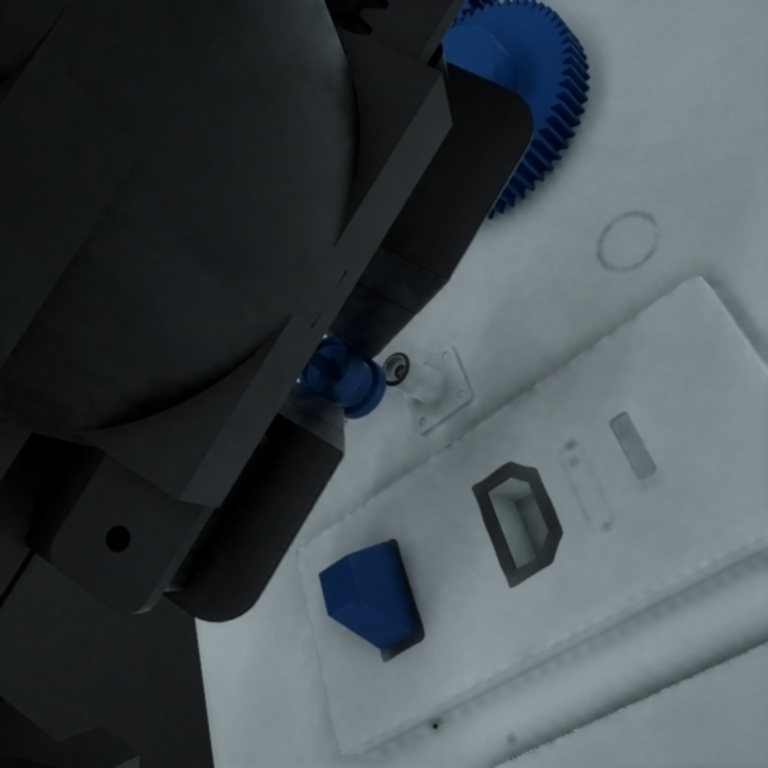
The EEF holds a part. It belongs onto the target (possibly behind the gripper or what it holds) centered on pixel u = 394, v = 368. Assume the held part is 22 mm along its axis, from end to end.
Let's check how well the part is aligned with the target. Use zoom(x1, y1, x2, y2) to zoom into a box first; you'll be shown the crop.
zoom(250, 290, 440, 480)
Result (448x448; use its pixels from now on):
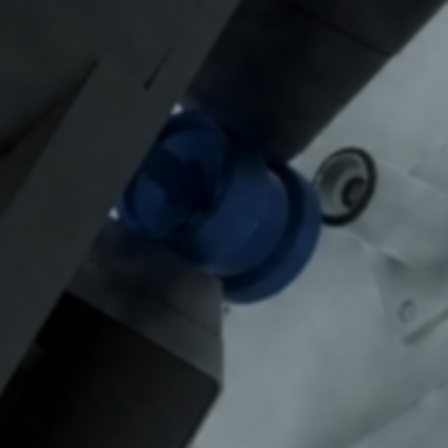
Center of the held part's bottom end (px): [259, 236]
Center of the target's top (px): [340, 185]
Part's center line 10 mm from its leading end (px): [203, 196]
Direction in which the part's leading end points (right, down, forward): [0.51, 0.38, 0.77]
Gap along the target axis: 5.6 mm
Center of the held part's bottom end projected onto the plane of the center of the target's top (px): [297, 253]
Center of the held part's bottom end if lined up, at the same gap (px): [303, 166]
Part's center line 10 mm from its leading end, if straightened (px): [189, 204]

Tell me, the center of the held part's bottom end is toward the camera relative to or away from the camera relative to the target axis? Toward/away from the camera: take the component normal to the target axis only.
Away

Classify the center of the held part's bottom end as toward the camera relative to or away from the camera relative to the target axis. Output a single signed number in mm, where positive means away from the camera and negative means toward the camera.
1.3

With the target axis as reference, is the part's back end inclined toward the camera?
Yes

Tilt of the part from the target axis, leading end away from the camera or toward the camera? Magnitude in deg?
7 deg away
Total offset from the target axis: 8.1 mm
